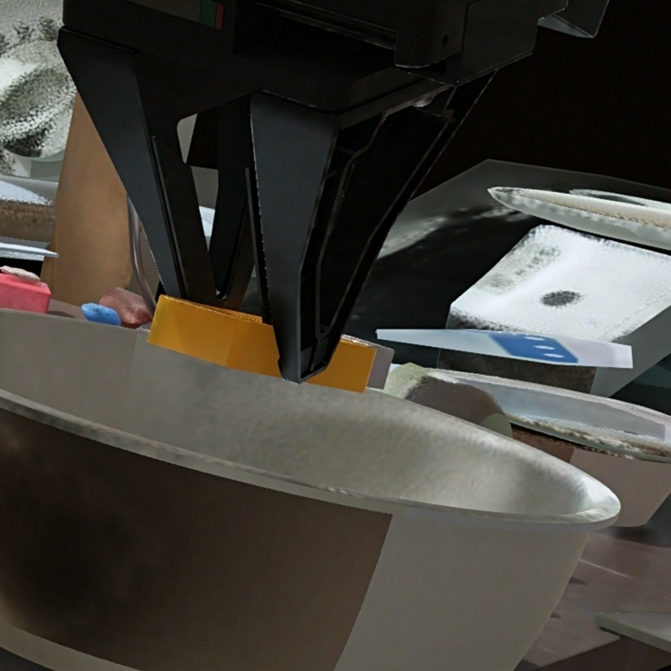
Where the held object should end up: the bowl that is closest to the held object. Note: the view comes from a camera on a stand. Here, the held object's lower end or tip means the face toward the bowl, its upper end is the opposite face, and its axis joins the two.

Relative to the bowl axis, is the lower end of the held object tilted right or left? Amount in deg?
2.0 degrees left
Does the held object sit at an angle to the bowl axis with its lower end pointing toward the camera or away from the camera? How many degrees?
5.0 degrees toward
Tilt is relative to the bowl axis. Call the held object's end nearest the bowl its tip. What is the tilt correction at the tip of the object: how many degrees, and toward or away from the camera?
5.0° away from the camera
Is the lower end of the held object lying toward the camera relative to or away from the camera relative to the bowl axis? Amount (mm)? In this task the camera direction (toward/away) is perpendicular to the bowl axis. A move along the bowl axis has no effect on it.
15.4 mm away
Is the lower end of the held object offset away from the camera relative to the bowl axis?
yes
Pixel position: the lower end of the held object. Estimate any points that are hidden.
[281, 372]
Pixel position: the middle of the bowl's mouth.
[249, 408]
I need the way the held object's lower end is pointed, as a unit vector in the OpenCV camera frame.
[-0.27, 0.96, 0.03]
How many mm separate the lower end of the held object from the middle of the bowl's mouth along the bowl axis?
7.4 mm
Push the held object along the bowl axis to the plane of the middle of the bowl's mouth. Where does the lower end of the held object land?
[273, 403]
